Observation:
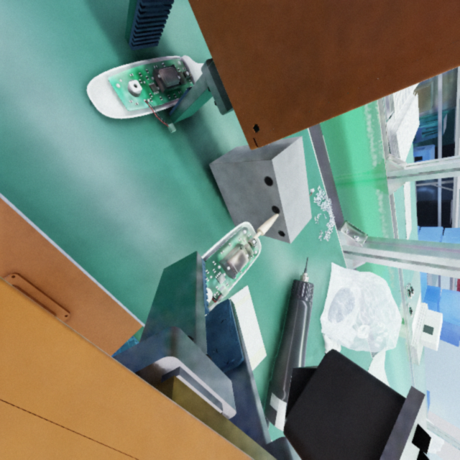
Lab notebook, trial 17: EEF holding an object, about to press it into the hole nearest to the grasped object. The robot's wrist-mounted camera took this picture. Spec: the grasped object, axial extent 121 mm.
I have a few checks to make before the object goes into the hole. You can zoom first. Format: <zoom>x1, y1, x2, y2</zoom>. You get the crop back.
<zoom>230, 180, 330, 280</zoom>
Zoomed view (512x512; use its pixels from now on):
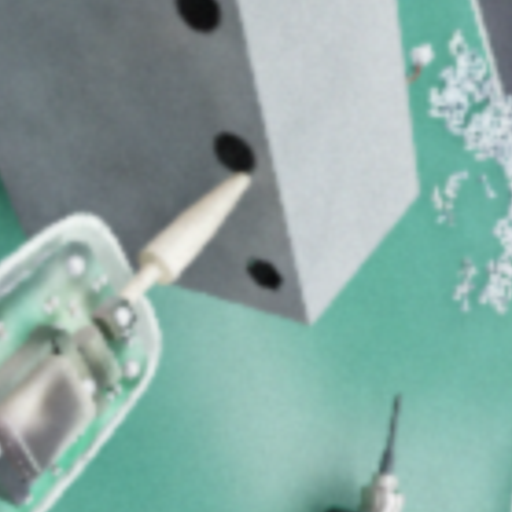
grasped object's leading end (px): [242, 178]
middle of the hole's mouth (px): [234, 154]
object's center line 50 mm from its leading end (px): [50, 376]
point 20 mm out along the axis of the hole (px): [163, 225]
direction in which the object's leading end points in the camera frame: [0.66, -0.61, 0.44]
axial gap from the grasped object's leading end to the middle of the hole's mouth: 1 mm
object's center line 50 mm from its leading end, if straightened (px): [48, 376]
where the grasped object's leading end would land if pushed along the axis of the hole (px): [246, 173]
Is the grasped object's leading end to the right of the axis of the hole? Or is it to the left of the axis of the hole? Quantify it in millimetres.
right, 4 mm
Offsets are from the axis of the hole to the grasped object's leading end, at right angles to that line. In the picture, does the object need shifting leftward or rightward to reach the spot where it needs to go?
It needs shifting leftward.
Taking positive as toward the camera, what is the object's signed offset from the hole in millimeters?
-1 mm
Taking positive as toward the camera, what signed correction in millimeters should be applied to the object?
+1 mm
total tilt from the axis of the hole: 1°
